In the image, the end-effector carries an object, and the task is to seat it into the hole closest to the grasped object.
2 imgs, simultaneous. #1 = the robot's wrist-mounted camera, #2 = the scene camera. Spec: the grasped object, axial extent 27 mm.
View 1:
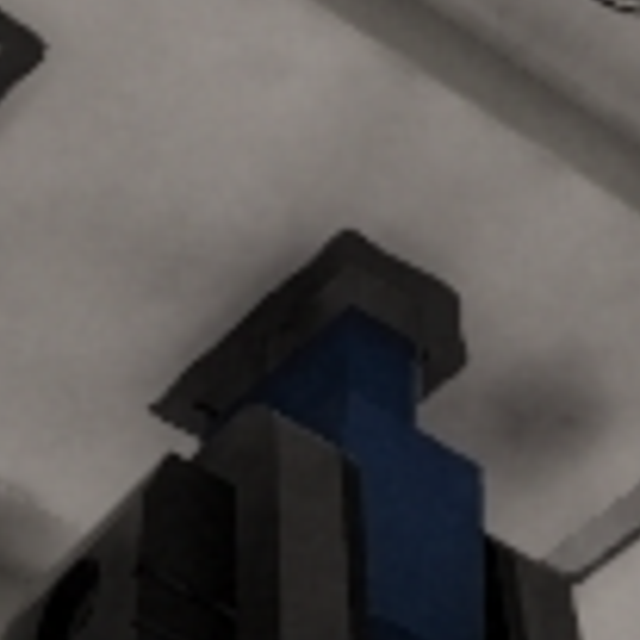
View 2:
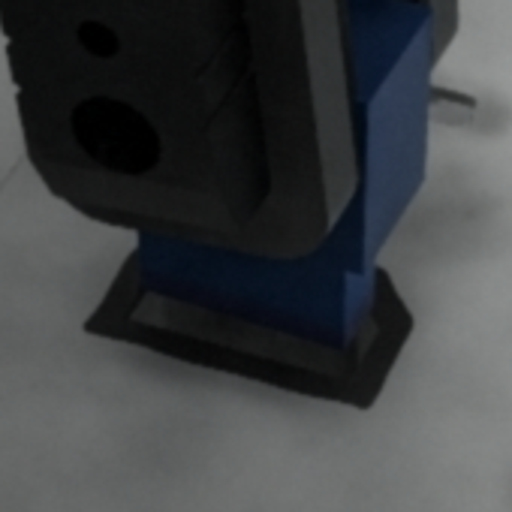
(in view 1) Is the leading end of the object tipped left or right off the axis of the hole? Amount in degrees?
Right, 0.2°

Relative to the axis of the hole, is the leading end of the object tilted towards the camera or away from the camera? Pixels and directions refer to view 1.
Towards

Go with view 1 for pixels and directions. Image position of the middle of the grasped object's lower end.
(318, 391)

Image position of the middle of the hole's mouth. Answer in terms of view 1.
(322, 370)

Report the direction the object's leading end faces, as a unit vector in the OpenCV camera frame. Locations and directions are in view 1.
[0.02, -0.62, 0.79]

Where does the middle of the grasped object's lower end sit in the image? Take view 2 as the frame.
(263, 287)

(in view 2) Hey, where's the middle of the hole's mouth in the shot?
(265, 307)

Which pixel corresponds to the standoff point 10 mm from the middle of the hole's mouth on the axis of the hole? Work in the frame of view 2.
(261, 211)

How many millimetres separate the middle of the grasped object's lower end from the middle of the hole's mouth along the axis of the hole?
2 mm

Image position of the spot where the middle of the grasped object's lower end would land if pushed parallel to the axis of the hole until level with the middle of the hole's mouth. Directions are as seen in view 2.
(263, 309)

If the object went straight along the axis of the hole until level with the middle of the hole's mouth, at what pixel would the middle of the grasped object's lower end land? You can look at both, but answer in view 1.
(319, 368)

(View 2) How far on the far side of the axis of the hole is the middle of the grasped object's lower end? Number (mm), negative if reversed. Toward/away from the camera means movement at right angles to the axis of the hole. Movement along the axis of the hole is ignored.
0
